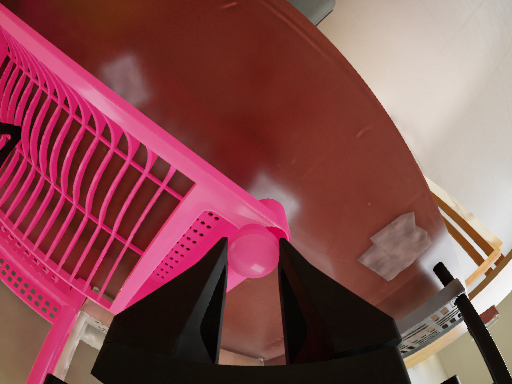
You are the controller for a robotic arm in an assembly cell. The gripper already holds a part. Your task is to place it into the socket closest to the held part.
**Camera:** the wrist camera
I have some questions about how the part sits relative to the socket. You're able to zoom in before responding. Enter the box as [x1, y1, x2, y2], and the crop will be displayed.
[200, 170, 310, 280]
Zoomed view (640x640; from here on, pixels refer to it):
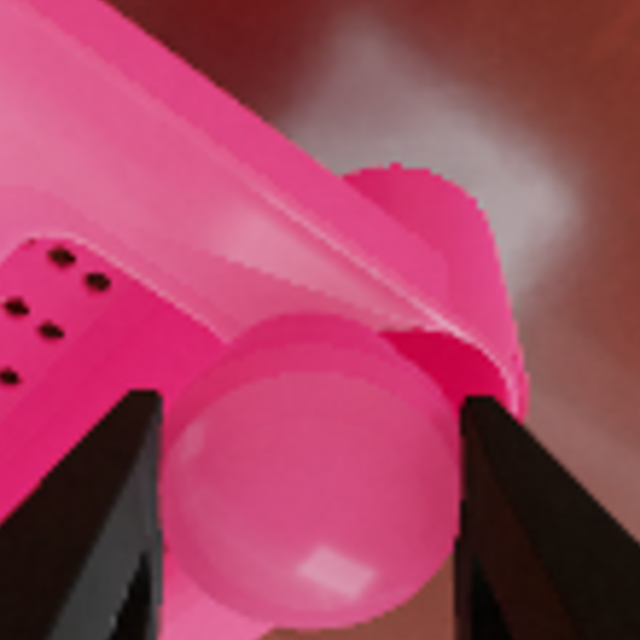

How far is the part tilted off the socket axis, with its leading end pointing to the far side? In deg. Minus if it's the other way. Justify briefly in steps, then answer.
Leading end at (309, 409)
20 mm back along its center line: (310, 508)
If it were straight, that would be at (309, 550)
The difference has a component of 37.0 px to the near side
At about 7.64 px/mm, that's 37.0 / 7.64 = 4.8 mm
Its back end leans asin(4.8 / 20) = 14° that way, so its leading end points to the far side
Final answer: 14

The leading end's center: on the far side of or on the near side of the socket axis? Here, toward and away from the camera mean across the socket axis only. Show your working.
Leading end at (309, 409), socket at (404, 413)
Gap along the axis ≈ 7.0 mm
Pushed straight in, it lands at (308, 367)
Its miss has a component of 51.3 px to the near side
Scale that way ≈ 7.01 px/mm
Offset = 51.3 / 7.01 = 7.3 mm
Final answer: near side

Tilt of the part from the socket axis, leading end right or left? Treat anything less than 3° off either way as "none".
none

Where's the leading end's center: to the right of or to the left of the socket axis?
left

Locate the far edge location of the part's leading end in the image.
(315, 500)

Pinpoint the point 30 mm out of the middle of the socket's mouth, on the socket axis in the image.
(424, 620)

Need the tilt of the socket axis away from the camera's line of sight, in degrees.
41°

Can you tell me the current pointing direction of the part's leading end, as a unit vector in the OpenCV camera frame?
[-0.02, -0.24, 0.97]
